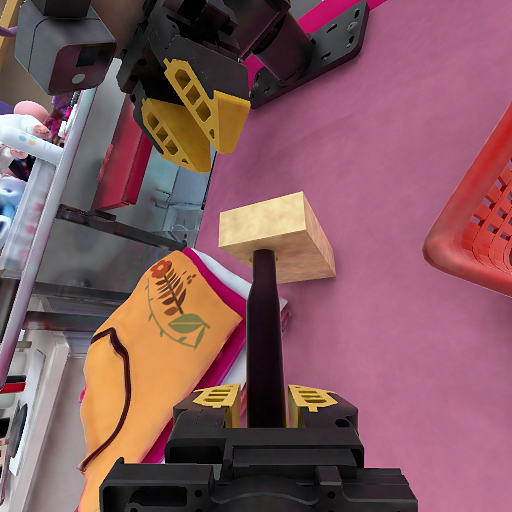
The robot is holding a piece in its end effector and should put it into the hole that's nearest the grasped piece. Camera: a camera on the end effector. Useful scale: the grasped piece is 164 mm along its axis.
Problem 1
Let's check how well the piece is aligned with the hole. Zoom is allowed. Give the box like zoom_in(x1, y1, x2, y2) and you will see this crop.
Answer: zoom_in(170, 190, 320, 340)
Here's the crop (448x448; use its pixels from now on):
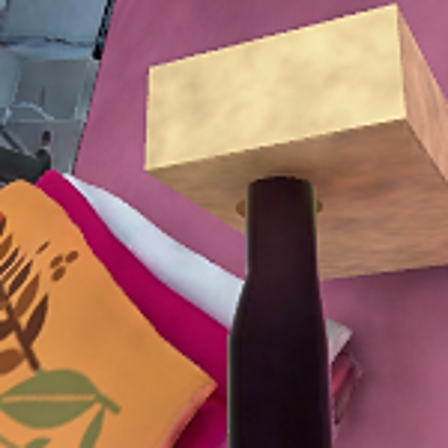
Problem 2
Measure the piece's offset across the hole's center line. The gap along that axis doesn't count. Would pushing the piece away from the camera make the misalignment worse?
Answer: No
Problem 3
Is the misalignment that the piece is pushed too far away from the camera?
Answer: No
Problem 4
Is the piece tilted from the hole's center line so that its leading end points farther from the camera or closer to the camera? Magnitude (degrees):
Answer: 0 deg
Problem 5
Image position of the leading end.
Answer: (279, 186)
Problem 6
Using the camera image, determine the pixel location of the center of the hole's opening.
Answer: (278, 208)
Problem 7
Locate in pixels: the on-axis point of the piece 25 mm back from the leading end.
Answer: (279, 282)
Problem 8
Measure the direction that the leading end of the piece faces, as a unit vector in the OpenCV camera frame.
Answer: [0.01, -0.94, 0.35]
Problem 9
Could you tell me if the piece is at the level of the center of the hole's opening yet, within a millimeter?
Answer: Yes
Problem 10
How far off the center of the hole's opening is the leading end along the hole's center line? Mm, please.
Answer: 0.3 mm
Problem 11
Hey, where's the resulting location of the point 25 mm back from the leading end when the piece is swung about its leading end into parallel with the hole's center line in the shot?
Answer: (282, 282)
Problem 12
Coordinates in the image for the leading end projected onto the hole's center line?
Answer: (278, 209)
